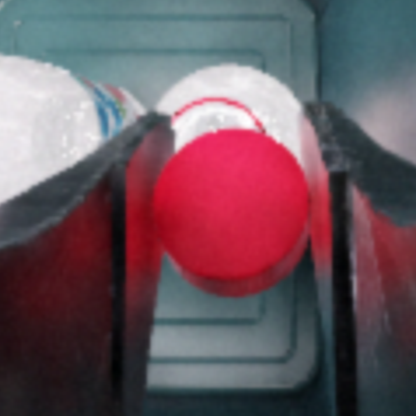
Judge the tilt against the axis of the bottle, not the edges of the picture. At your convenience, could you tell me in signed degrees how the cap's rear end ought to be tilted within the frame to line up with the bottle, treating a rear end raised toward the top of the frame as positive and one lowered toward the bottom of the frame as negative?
-26°

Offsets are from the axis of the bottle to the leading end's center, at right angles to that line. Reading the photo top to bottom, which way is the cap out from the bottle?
Toward the bottom

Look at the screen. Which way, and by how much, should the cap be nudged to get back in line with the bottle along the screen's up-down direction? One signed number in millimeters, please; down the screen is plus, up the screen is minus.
-13 mm

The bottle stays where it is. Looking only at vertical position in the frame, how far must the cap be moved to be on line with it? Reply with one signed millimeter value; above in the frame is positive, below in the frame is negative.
+13 mm

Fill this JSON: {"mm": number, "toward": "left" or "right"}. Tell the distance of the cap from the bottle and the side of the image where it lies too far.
{"mm": 9, "toward": "right"}
